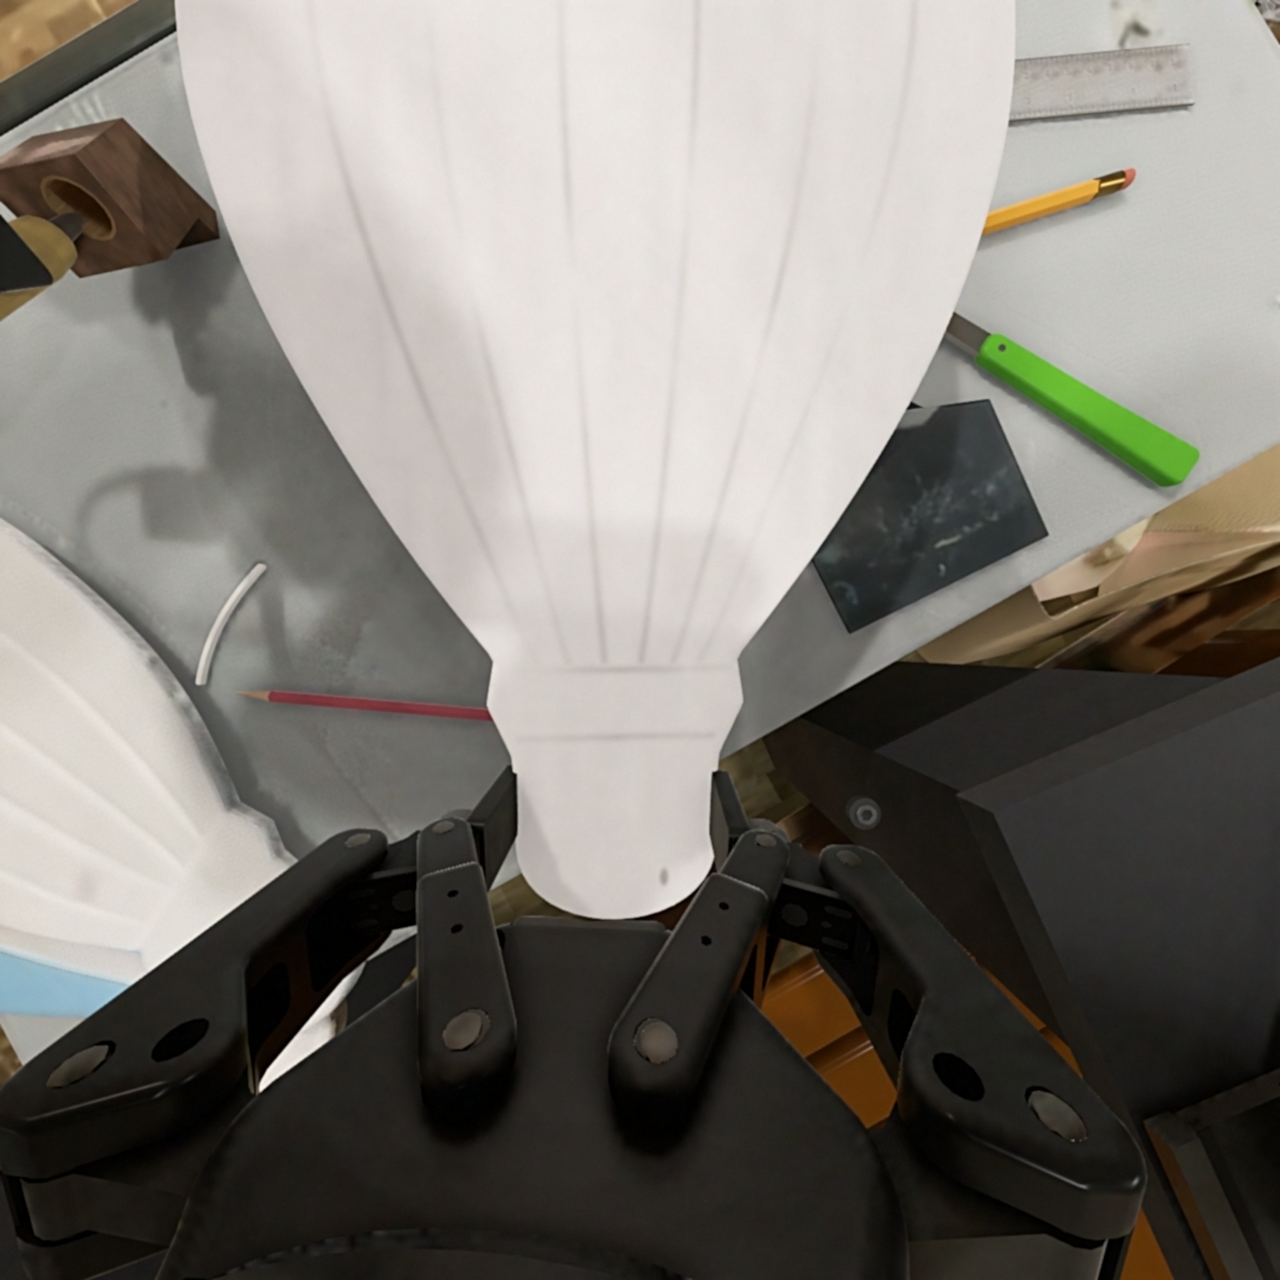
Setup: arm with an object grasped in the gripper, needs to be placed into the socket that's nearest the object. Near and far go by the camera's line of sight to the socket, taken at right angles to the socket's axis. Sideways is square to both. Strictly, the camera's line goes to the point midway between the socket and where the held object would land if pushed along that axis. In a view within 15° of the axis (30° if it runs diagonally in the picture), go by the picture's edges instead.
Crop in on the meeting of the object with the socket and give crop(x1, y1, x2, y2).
crop(30, 160, 150, 280)
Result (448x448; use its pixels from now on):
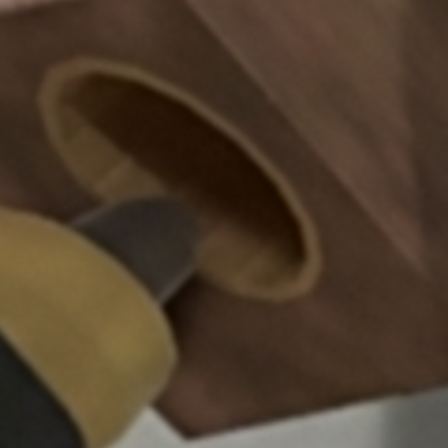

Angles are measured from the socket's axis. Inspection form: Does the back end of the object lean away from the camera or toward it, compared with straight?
The back end leans 8° away from the camera.

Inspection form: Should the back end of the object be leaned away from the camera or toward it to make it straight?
The back end should be leaned 8° toward the camera.

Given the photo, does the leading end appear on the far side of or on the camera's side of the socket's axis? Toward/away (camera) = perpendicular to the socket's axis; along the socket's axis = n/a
far side

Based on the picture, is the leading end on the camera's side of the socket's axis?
no

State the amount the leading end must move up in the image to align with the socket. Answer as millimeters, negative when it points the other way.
1.1

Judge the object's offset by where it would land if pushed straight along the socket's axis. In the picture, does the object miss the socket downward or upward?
It misses downward in the picture.
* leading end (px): (180, 216)
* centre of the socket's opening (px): (185, 184)
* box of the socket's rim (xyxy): [53, 70, 308, 289]
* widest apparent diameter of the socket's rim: 303 px
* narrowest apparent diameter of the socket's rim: 130 px
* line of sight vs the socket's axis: 34°
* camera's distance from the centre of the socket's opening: 33.3 cm
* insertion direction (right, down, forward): [-0.21, -0.86, 0.47]
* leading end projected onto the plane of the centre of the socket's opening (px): (185, 212)
